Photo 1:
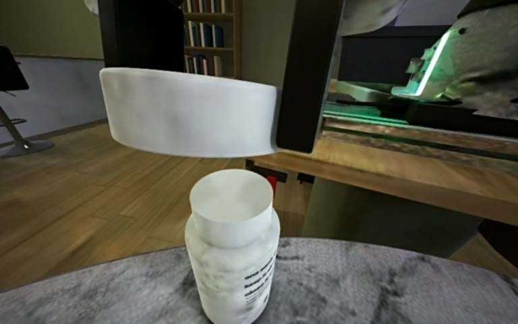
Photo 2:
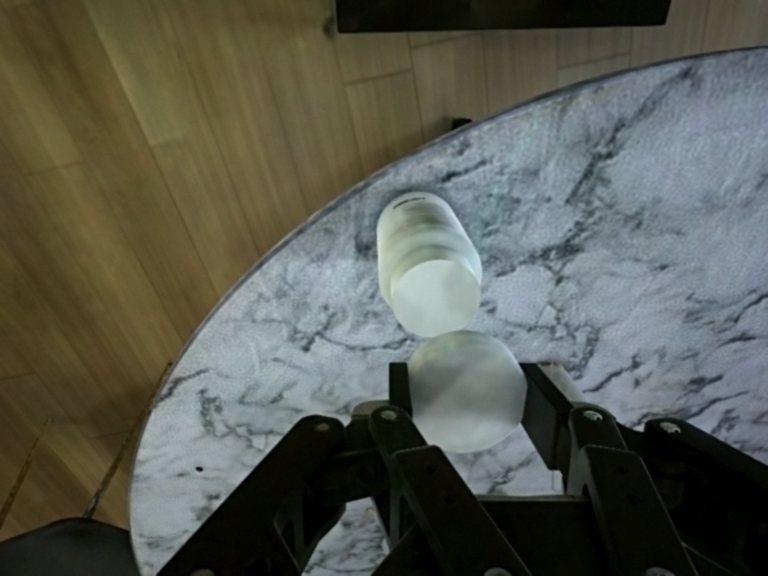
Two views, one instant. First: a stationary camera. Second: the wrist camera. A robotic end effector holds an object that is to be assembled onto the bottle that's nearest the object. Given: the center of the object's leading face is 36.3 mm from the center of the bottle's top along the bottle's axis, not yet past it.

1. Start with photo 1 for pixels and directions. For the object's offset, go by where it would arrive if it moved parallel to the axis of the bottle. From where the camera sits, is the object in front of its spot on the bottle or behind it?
in front

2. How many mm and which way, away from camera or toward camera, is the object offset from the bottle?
17 mm toward the camera.

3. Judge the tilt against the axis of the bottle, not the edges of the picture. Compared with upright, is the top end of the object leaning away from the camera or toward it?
away

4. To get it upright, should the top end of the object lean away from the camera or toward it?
toward

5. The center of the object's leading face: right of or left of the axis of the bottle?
Left

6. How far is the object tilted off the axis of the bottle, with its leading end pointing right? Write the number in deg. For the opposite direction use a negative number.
-5

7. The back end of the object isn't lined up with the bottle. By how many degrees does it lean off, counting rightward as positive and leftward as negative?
+5°

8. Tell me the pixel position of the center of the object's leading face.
(215, 132)

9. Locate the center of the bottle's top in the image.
(232, 190)

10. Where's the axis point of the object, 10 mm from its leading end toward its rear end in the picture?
(215, 96)

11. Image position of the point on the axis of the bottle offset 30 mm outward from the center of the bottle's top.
(231, 132)

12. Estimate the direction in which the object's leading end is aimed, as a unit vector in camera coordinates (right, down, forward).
[-0.10, 0.93, 0.35]

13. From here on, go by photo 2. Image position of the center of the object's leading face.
(459, 383)

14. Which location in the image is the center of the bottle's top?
(436, 300)

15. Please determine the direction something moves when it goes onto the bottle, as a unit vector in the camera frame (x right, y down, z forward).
[-0.03, -0.47, 0.88]

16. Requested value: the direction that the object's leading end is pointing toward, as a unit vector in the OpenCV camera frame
[-0.02, -0.32, 0.95]

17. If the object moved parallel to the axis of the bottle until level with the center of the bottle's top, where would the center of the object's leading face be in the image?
(445, 332)

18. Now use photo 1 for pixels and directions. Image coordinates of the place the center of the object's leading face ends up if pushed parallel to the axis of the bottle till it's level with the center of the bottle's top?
(222, 217)
